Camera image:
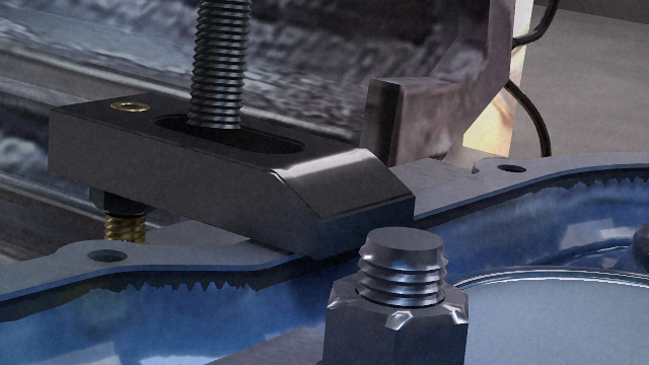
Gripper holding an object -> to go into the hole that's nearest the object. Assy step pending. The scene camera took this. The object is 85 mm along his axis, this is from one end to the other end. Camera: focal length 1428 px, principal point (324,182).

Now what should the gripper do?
Swing the object's tail end 8.6 deg toward the viewer, pivoting on its bottom. Move the object 3.5 mm to the right. Then guide it straight in.
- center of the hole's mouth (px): (226,133)
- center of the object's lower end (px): (213,125)
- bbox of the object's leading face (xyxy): [186, 121, 241, 128]
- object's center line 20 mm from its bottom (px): (220,52)
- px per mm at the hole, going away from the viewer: 0.9
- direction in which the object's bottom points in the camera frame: [-0.10, 0.99, 0.12]
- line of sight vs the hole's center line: 76.3 deg
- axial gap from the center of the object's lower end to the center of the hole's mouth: 2.0 mm
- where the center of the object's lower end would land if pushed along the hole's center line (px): (213,132)
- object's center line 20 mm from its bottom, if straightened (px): (218,53)
